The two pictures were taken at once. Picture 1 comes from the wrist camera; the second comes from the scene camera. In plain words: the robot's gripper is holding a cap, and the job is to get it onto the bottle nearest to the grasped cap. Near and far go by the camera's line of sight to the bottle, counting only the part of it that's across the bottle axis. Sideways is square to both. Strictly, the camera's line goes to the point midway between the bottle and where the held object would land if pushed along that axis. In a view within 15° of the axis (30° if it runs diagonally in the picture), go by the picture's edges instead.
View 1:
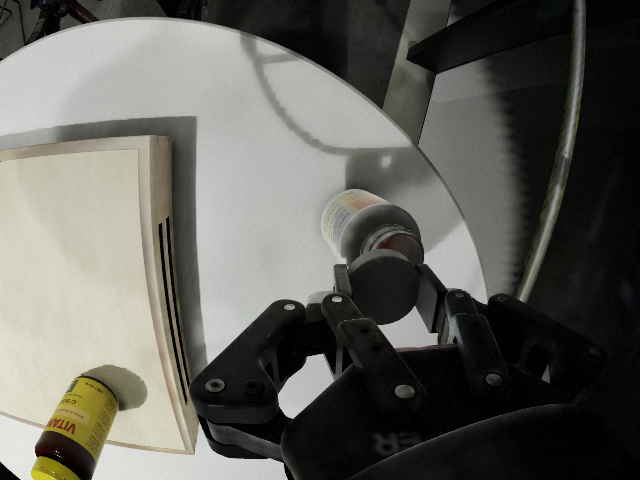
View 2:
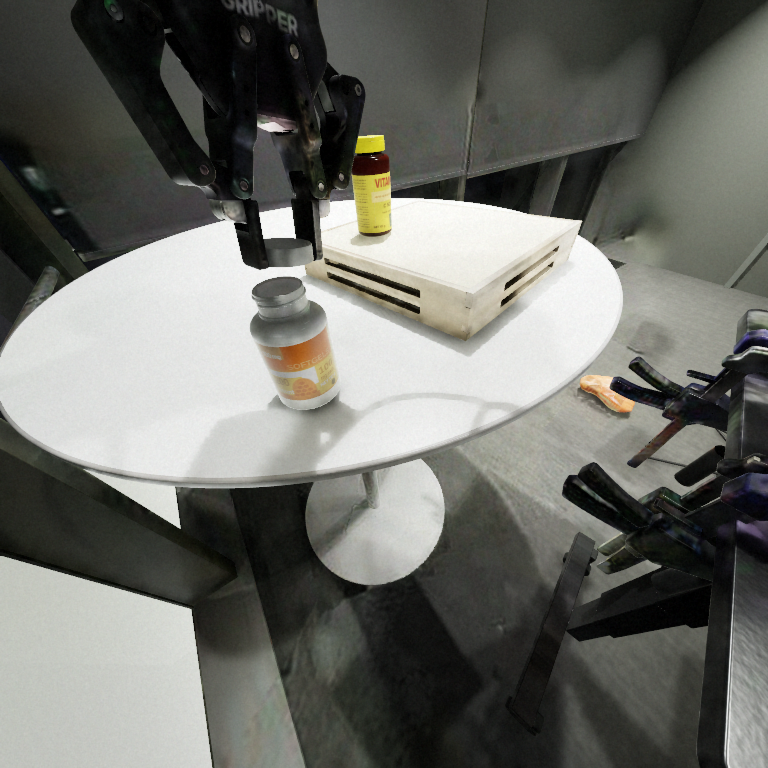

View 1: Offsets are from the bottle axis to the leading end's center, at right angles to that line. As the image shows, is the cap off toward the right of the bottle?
No
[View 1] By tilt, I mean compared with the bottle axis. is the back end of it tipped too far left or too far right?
left
